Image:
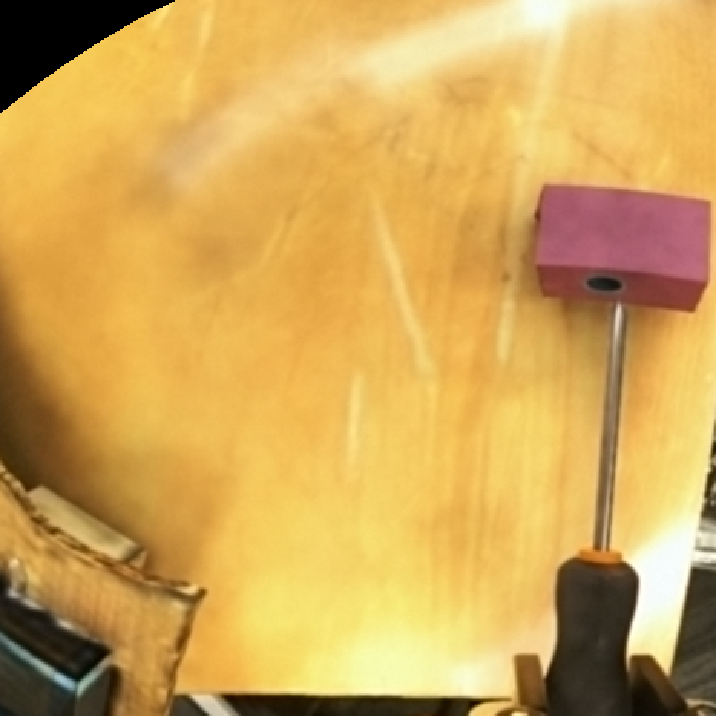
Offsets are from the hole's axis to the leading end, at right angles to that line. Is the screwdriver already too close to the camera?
Yes

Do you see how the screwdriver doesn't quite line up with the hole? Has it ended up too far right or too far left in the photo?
It's ended up too far right.

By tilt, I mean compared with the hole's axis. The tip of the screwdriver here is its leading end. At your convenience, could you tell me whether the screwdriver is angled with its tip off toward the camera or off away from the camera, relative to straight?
Toward
